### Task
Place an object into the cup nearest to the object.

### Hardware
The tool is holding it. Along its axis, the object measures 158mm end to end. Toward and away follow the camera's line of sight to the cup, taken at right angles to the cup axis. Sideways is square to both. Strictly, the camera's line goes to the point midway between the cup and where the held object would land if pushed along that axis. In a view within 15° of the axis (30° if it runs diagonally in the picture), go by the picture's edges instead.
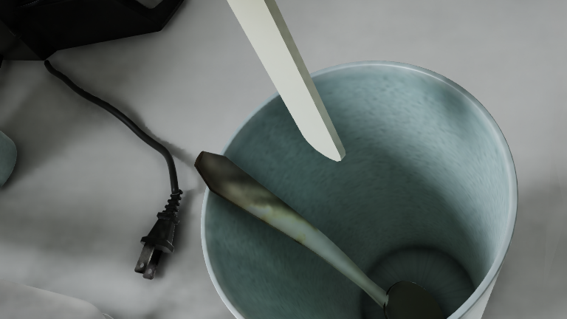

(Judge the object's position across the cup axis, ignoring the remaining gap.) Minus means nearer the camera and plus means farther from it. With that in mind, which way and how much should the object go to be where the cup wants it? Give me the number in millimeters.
-12 mm
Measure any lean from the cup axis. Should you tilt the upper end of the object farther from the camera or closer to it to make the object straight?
closer
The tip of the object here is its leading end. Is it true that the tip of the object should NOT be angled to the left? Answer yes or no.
yes
